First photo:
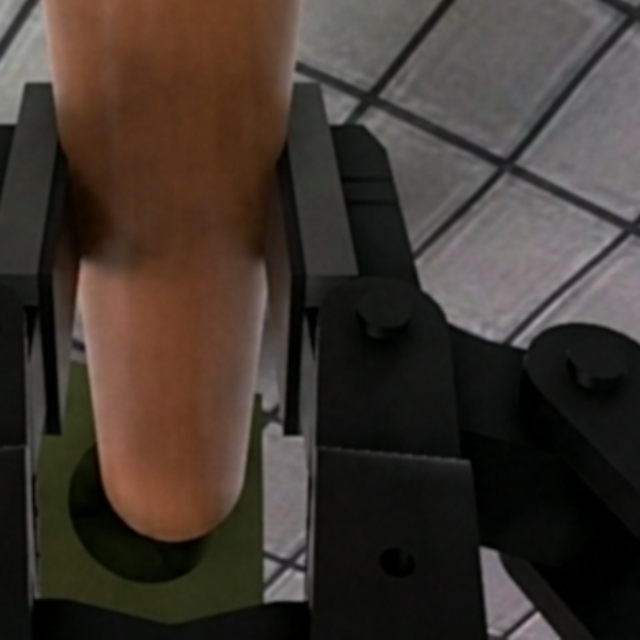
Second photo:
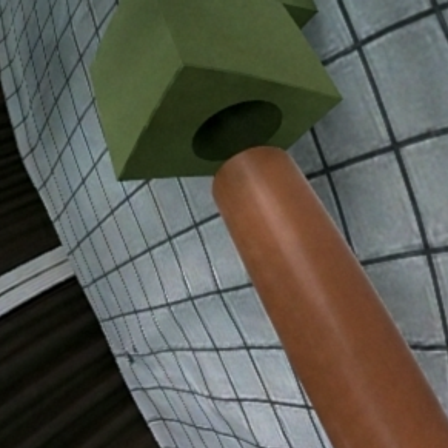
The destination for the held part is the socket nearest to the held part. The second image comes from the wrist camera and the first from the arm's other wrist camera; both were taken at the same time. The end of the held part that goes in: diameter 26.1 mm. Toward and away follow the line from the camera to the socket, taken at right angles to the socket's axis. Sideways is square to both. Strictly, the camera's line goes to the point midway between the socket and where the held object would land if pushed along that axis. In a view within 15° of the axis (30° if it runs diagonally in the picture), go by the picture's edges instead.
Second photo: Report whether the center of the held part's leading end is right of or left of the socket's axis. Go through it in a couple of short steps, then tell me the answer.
Leading end at (252, 178), socket at (237, 132)
Gap along the axis ≈ 17.5 mm
Pushed straight in, it lands at (233, 134)
Its miss has a component of 5.2 px left
Scale that way ≈ 3.26 px/mm
Offset = 5.2 / 3.26 = 1.6 mm
=> Left

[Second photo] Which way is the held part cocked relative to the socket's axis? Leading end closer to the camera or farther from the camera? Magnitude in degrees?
Farther, 16 deg
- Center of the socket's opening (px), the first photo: (144, 504)
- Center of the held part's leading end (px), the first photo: (172, 468)
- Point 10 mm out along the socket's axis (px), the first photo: (156, 480)
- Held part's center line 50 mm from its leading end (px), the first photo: (173, 362)
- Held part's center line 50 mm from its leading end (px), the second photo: (327, 316)
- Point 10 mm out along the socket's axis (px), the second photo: (248, 156)
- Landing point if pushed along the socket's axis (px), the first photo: (150, 509)

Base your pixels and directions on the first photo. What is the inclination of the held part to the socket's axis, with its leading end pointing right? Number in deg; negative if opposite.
9

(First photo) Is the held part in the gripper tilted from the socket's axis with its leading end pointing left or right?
Right
